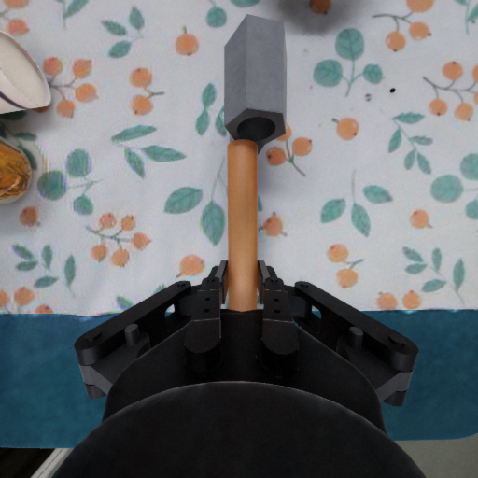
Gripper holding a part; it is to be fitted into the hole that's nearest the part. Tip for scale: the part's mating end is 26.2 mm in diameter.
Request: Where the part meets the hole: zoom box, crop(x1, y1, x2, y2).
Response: crop(130, 80, 340, 290)
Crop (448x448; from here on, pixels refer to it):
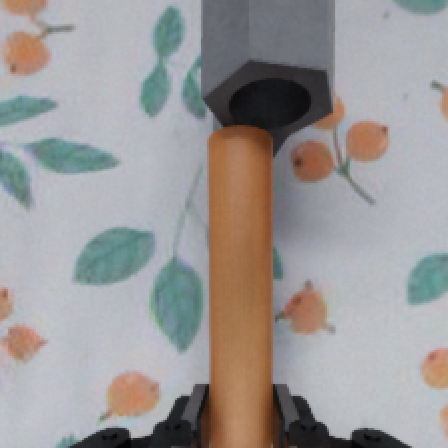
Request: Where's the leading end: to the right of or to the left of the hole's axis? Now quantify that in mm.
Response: left, 11 mm
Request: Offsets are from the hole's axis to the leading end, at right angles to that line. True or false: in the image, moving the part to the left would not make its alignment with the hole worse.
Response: False
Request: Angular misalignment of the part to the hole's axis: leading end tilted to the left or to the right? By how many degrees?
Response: 0°
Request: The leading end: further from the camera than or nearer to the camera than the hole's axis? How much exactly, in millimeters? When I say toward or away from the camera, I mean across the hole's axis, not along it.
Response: further, 18 mm
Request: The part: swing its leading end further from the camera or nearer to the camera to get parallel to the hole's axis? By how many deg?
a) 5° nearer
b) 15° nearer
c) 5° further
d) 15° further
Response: c
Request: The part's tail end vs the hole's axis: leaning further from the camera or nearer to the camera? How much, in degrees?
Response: further, 5°
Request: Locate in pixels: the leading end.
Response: (239, 139)
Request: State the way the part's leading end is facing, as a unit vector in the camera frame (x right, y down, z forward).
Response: [-0.01, -0.99, -0.11]
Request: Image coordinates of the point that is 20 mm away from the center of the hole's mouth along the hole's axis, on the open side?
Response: (268, 166)
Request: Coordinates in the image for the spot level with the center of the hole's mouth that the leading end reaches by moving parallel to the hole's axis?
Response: (239, 135)
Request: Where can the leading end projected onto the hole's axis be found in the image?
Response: (269, 111)
